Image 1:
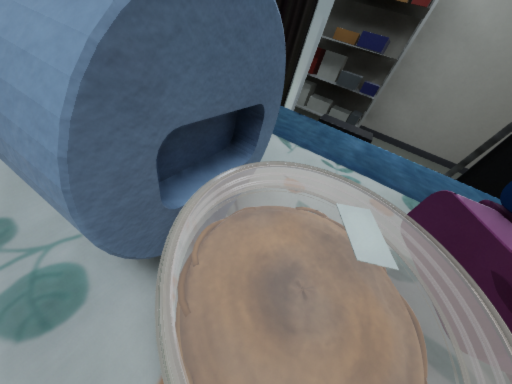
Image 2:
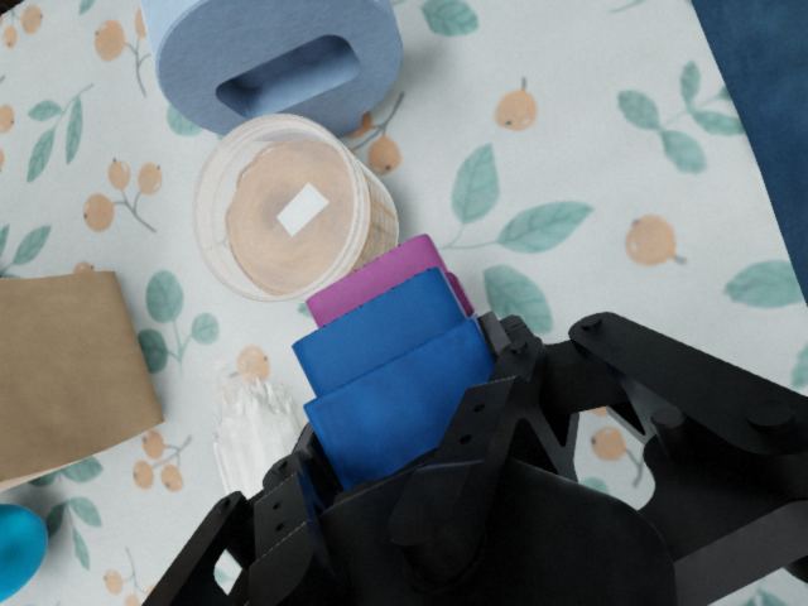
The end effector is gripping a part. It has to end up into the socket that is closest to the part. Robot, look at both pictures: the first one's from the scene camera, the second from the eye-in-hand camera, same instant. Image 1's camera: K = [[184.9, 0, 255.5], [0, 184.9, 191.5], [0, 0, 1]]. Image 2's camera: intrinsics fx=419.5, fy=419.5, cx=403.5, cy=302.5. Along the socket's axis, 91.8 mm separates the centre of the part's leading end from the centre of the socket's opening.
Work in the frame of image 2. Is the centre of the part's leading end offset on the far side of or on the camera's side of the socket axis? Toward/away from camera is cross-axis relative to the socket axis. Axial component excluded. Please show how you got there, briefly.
Image 2: leading end at [368, 269], socket at [289, 81]
Image 1: leading end at [448, 253], socket at [224, 150]
Let g be the gap along the axis, d the offset away from image 2's camera, and s the offset to the right in image 2
s ≈ 12.6 mm
In image 2 it looks 73.8 mm out along the axis: 0.83 g + 0.56 d - 0.02 s = 73.8
In image 1 it looks -6.7 mm across the axis (down is positive): 0.96 d - 0.27 s = -6.7
Solving: g = 91.5 mm, d = -3.4 mm
Answer: Camera's side

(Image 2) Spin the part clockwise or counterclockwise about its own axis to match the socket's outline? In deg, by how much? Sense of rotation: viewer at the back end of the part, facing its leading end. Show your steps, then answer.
Across its leading end, its midline runs from [311, 301] to [429, 235]
Matched to the socket, that would run from [313, 301] to [428, 235]
So it's rolled about 3° clockwise
Answer: Counterclockwise, 3 deg

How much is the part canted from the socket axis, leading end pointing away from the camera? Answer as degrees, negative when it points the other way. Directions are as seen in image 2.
+2

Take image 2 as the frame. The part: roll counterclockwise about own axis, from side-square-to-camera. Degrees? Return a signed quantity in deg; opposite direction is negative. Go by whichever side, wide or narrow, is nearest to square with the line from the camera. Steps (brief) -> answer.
Across its leading end, its midline runs from [311, 301] to [429, 235]
Square to the camera, that would run from [306, 301] to [430, 238]
So it's rolled about 12° counterclockwise
Answer: +12

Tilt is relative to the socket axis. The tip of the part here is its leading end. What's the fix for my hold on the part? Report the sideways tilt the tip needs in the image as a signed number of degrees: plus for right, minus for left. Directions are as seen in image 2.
12°

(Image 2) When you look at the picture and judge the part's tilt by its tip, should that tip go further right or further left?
The tip should go further right.

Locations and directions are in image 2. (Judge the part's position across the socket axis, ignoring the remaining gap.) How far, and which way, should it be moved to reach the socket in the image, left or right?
12.6 mm left

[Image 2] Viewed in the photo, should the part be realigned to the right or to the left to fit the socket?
Left

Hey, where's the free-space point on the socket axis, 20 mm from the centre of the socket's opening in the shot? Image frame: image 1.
[263, 172]

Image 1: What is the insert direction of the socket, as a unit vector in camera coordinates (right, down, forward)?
[-0.83, -0.49, 0.25]

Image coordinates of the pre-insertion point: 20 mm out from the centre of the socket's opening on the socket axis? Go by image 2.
[300, 123]

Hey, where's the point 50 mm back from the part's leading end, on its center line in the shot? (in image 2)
[422, 375]

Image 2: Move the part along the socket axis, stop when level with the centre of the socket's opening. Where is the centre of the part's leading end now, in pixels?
[316, 71]

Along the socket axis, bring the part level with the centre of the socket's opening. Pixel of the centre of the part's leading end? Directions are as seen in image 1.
[240, 144]
